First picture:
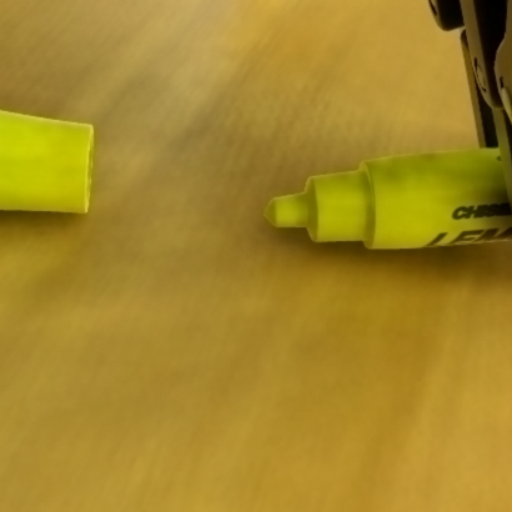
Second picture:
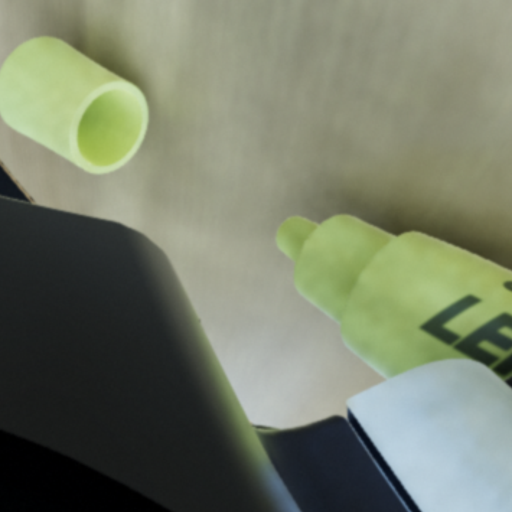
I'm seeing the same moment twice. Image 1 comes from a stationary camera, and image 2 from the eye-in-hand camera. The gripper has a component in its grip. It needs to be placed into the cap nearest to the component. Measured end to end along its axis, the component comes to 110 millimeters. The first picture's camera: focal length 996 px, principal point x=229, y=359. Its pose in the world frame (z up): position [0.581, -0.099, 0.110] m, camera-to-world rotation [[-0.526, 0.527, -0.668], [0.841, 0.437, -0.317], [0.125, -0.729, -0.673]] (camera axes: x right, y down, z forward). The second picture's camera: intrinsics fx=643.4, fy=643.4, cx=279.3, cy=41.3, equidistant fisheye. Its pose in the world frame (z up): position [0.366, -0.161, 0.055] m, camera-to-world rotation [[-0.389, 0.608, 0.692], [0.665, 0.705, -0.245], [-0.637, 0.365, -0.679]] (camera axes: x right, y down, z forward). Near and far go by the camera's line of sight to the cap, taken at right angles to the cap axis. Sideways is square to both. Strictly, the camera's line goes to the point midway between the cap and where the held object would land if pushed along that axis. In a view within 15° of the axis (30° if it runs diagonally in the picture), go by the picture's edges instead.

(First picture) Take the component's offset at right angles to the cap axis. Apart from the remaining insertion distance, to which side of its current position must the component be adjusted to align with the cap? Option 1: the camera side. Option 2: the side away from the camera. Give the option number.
2
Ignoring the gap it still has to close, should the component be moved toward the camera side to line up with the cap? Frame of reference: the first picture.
No
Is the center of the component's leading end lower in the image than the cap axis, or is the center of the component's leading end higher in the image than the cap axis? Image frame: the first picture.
Lower
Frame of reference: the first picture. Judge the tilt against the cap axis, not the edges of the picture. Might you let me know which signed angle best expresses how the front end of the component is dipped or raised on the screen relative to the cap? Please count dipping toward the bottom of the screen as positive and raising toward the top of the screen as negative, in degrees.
+10°
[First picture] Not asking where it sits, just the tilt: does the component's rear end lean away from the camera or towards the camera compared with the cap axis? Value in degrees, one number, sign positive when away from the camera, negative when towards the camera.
-1
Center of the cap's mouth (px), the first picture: x=89, y=169
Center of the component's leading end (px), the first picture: x=263, y=213
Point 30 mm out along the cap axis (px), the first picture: x=251, y=185
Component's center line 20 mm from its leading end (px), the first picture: x=369, y=204
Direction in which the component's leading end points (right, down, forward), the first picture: [-0.99, 0.09, -0.06]
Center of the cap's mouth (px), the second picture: x=110, y=128
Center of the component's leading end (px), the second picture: x=280, y=226
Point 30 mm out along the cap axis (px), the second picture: x=250, y=206
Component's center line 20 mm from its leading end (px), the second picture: x=393, y=295
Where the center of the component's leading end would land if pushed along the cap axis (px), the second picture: x=129, y=143
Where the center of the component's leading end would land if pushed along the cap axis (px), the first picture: x=86, y=196
